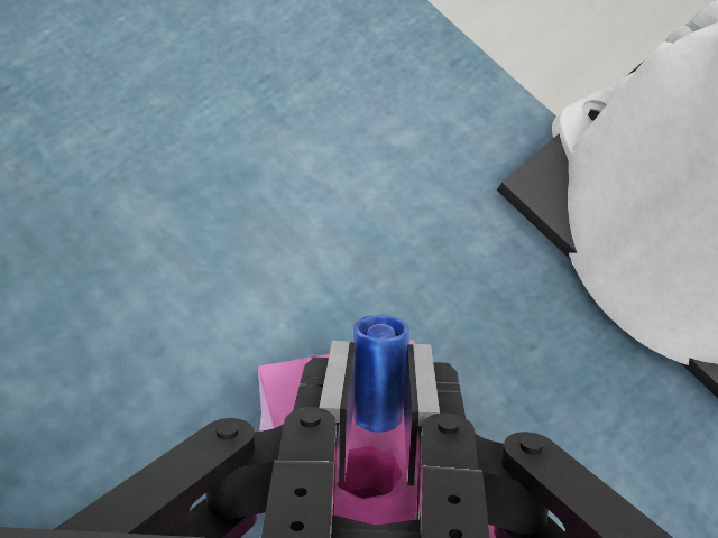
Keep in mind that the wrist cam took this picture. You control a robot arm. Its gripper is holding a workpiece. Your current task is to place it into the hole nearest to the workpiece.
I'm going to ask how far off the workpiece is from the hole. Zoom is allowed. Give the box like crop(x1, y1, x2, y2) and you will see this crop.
crop(220, 238, 520, 538)
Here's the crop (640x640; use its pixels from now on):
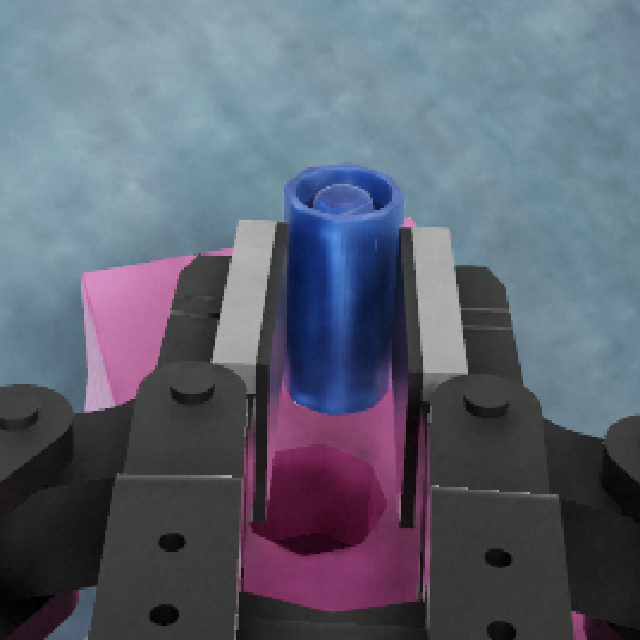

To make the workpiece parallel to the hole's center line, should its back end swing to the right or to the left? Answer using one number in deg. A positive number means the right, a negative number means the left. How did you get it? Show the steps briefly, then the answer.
Leading end at [335, 383]
30 mm back along its center line: [343, 197]
If it were straight, that would be at [340, 214]
The difference has a component of 2.8 px to the right
At about 7.5 px/mm, that's 2.8 / 7.5 = 0.4 mm
Its back end leans asin(0.4 / 30) = 1° that way, so its leading end points to the left
=> -1

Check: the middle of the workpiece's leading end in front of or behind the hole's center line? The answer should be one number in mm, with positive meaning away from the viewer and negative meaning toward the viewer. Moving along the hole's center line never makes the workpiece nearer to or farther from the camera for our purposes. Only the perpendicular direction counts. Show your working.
Leading end at [335, 383], hole at [313, 497]
Gap along the axis ≈ 11.8 mm
Pushed straight in, it lands at [333, 443]
Its miss has a component of 54.5 px away from the viewer
Scale that way ≈ 5.19 px/mm
Offset = 54.5 / 5.19 = 10.5 mm
=> 10.5

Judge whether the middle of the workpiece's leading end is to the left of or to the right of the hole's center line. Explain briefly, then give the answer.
Leading end at [335, 383], hole at [313, 497]
Gap along the axis ≈ 11.8 mm
Pushed straight in, it lands at [333, 443]
Its miss has a component of 19.2 px to the right
Scale that way ≈ 6.97 px/mm
Offset = 19.2 / 6.97 = 2.8 mm
=> right

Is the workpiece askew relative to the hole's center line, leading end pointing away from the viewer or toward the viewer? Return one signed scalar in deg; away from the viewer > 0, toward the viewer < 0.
-8

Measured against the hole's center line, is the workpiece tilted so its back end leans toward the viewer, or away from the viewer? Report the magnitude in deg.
8° away

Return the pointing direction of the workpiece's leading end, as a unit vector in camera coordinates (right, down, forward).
[-0.03, 0.92, 0.40]

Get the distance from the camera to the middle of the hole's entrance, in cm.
22.3 cm

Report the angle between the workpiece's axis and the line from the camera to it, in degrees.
55
